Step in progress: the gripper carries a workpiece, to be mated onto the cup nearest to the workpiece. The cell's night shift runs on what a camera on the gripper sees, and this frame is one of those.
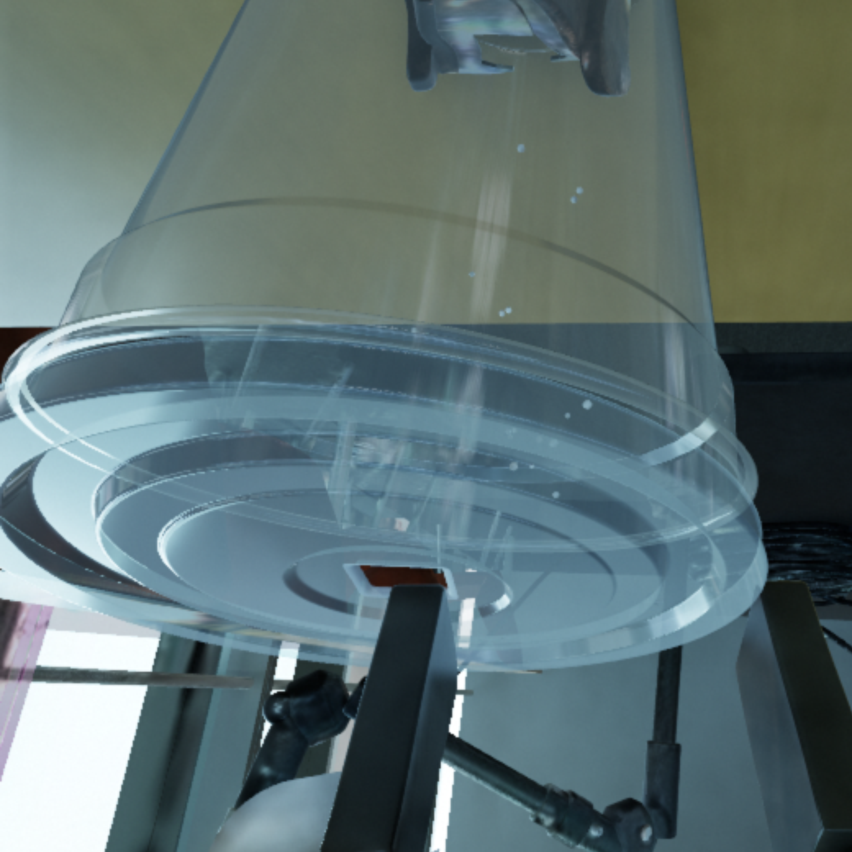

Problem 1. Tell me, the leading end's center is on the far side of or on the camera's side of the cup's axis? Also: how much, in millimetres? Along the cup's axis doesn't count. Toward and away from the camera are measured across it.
0 mm
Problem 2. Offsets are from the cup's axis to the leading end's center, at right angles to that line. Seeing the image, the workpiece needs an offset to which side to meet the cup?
The right
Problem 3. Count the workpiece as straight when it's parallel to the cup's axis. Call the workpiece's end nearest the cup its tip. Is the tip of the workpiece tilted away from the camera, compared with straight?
Yes
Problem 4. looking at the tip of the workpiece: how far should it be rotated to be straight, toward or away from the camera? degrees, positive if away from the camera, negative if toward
-11°
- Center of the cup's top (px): [422, 487]
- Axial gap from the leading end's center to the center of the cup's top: 10 mm
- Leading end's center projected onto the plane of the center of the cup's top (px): [418, 487]
